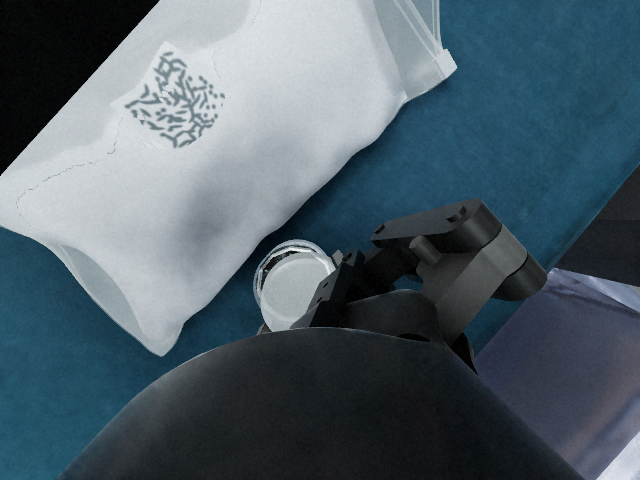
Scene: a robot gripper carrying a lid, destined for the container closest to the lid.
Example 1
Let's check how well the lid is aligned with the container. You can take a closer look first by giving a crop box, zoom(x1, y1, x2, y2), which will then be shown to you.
zoom(200, 220, 390, 410)
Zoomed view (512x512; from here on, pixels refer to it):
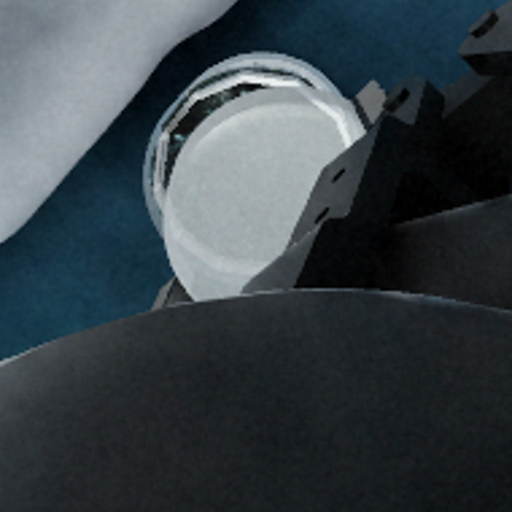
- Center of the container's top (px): (256, 177)
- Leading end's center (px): (288, 201)
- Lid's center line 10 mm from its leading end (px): (292, 219)
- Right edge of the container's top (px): (358, 187)
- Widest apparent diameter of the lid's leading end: 239 px
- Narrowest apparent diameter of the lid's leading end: 223 px
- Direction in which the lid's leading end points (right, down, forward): [-0.12, -0.19, 0.98]
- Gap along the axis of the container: 3.4 mm
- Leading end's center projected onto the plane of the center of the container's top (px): (288, 197)
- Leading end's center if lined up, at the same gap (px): (255, 181)
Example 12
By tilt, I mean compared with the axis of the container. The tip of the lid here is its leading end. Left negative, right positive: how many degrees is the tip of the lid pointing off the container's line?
-5°
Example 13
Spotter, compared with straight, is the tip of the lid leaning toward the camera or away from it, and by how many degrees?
Toward the camera, 4°
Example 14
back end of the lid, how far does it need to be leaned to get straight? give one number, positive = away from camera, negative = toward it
-4°
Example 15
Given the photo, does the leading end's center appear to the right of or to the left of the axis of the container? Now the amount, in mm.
Right, 7.9 mm
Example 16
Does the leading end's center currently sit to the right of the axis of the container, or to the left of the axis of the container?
Right
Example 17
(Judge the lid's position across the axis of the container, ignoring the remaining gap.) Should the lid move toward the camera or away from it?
toward
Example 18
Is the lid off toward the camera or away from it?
away
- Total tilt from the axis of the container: 7 deg
